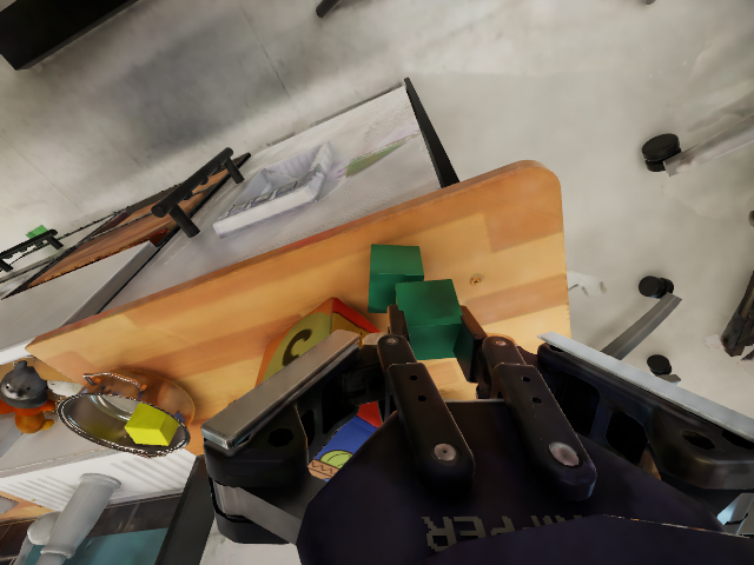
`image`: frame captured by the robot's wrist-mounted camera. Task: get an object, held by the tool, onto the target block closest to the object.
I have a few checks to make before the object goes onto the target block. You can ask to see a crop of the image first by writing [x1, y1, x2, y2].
[340, 240, 510, 410]
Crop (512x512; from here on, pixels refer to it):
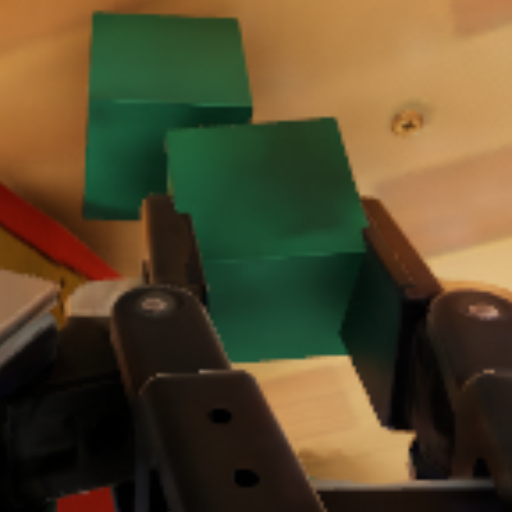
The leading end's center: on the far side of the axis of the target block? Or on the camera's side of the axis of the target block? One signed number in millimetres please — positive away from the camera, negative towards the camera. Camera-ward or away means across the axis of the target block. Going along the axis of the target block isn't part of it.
2
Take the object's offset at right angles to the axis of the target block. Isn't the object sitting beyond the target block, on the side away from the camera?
Yes
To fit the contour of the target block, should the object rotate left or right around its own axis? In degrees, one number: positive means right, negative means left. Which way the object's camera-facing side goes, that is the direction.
7
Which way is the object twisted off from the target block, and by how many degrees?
Counterclockwise, 7°
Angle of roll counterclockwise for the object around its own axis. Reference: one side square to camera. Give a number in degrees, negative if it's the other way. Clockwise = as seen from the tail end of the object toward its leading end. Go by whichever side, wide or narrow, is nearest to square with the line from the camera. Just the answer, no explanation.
-9
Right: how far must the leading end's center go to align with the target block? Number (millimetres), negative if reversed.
-15
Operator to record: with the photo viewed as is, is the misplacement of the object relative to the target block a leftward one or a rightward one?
Rightward
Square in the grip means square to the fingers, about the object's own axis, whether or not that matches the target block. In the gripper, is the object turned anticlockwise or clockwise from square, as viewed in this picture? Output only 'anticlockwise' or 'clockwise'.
anticlockwise
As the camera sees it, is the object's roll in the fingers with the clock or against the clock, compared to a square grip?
against the clock
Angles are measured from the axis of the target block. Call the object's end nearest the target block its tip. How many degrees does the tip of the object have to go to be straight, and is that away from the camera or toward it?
7°, away from the camera
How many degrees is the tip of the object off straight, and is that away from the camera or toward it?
7°, toward the camera
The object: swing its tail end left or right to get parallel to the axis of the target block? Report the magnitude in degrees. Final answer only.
2 degrees left
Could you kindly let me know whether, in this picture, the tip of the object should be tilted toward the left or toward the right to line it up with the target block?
The tip should be tilted toward the right.
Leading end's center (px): (248,178)
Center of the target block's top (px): (164,166)
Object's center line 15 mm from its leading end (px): (261,244)
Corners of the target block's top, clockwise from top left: (86,99), (255,106), (234,227), (81,221)
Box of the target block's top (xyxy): [81, 99, 255, 227]
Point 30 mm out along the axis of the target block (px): (170,289)
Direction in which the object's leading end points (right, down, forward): [-0.04, -0.71, 0.71]
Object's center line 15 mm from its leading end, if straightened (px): (257,237)
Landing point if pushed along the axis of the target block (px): (246,167)
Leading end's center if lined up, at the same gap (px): (165,178)
